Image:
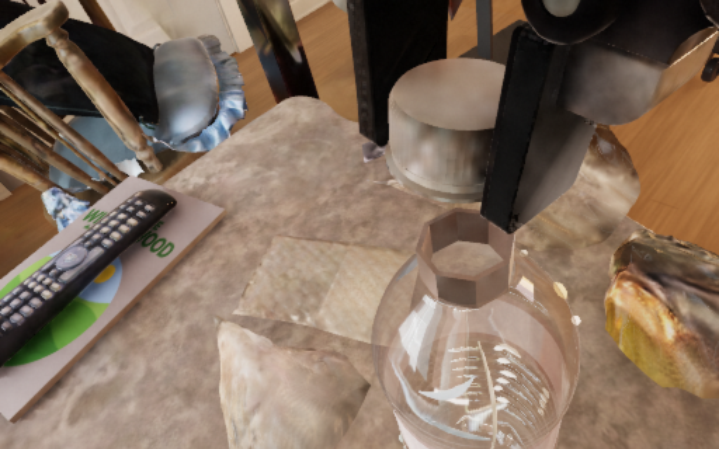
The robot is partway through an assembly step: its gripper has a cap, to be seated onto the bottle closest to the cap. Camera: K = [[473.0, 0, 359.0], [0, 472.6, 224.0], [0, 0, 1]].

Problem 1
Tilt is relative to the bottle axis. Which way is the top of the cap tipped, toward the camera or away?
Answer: away
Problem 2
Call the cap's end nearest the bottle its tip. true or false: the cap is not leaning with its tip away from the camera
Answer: true
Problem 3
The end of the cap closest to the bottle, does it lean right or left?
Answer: It leans left.
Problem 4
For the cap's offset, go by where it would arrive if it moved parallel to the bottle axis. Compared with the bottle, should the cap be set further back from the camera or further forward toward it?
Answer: Further forward
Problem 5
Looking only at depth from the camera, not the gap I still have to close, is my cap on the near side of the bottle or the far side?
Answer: It's on the far side.
